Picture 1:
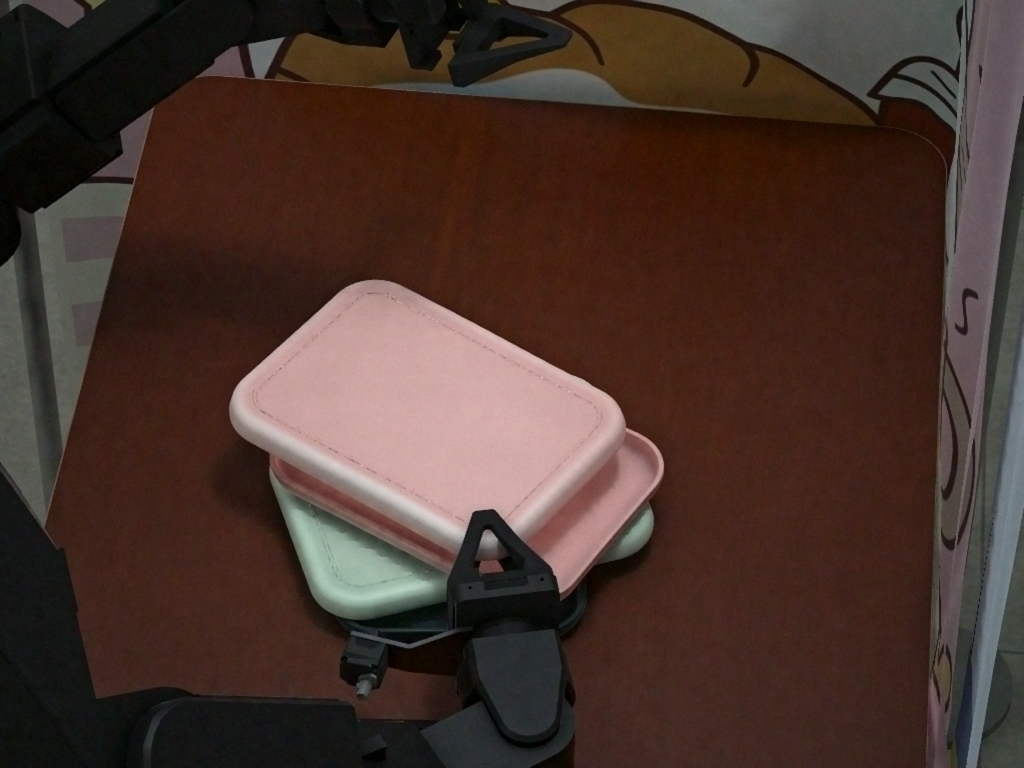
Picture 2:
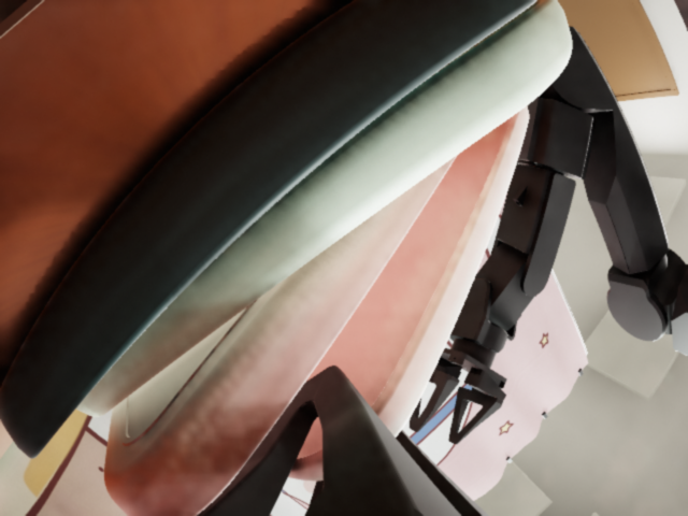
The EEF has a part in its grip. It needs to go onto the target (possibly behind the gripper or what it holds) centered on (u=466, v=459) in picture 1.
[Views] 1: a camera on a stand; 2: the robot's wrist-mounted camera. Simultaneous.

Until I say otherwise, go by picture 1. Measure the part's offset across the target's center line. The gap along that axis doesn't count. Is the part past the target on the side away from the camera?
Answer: Yes
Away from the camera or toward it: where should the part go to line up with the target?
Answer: Toward it
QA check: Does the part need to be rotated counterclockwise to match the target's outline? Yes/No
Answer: Yes
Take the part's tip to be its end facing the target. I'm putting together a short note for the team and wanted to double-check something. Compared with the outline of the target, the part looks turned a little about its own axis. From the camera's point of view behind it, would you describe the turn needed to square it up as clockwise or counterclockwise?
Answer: Counterclockwise
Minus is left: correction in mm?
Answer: 25.6 mm
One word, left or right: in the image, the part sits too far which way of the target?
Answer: left
